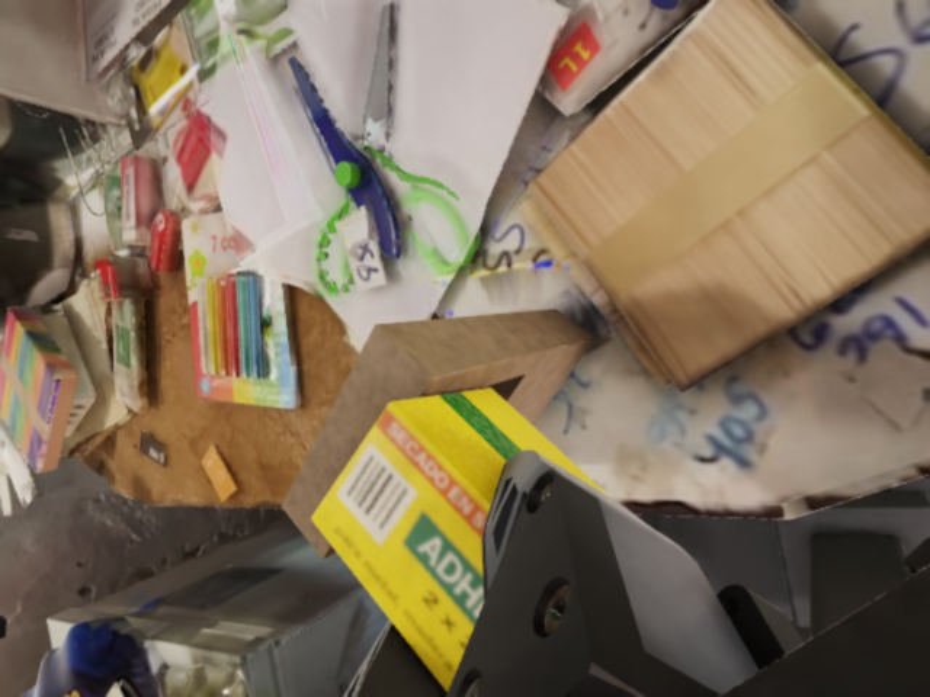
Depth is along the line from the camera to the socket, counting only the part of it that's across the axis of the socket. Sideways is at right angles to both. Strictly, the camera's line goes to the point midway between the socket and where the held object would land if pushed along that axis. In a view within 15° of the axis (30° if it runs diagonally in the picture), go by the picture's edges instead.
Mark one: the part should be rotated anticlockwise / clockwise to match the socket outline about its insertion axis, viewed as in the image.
anticlockwise
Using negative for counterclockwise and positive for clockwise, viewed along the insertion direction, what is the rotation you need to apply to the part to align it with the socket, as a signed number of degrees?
-7°
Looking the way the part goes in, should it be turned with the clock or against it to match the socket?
Against it
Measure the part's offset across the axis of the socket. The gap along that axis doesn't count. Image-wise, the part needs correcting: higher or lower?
Higher
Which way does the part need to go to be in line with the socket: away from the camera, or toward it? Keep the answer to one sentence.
It needs to go away from the camera.
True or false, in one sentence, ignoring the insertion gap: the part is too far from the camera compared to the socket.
False, it is not too far from the camera.
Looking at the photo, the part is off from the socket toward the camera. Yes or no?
Yes
